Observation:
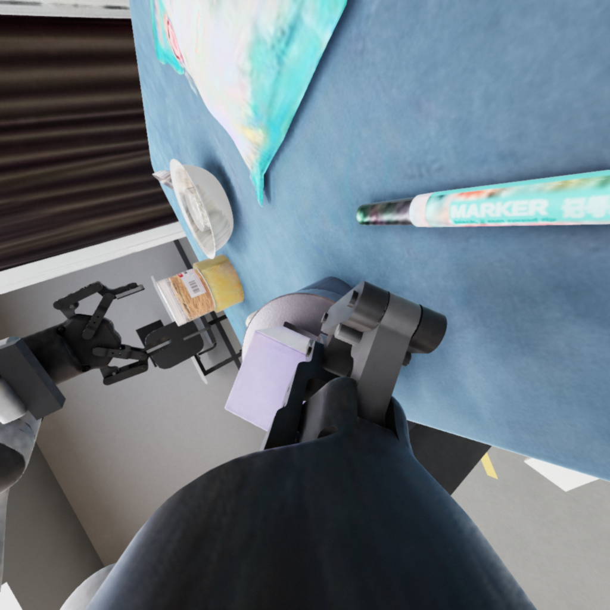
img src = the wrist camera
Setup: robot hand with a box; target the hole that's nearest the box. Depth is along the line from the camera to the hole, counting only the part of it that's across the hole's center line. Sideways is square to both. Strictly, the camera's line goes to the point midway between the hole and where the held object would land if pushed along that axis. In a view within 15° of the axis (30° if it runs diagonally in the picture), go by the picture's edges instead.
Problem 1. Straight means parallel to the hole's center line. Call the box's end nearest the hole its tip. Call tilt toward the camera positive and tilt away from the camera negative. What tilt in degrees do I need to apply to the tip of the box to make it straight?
+13°

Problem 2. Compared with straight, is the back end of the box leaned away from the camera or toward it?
Toward the camera
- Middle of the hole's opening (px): (303, 365)
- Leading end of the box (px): (298, 370)
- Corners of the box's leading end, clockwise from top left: (281, 325), (343, 353), (315, 417), (256, 386)
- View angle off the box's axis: 19°
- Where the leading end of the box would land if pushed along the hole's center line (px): (302, 366)
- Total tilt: 13°
